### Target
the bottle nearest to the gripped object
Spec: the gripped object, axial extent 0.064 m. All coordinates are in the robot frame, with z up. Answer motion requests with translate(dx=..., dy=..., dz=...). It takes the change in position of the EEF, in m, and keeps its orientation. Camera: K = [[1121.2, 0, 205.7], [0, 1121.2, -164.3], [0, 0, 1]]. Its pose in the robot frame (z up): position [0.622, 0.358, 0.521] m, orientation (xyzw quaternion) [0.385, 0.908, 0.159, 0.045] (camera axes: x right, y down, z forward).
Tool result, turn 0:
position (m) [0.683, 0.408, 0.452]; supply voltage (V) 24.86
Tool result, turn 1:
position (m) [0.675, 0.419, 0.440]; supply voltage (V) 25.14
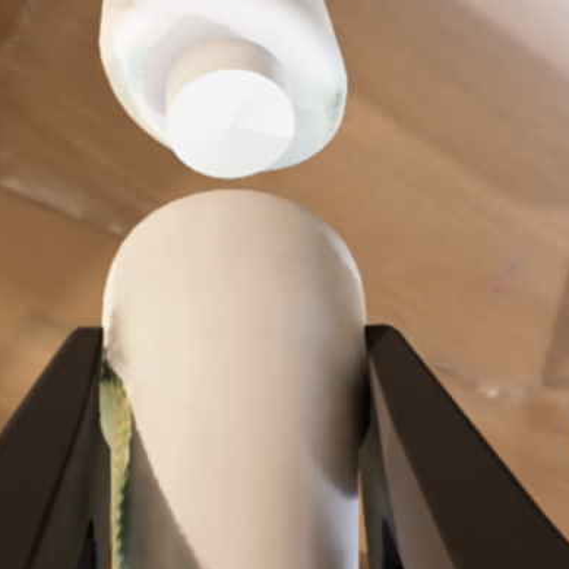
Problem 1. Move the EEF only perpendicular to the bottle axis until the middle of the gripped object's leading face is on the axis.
translate(dx=0.001, dy=0.003, dz=0.000)
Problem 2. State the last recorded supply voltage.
25.14 V
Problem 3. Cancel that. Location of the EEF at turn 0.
[0.683, 0.408, 0.452]
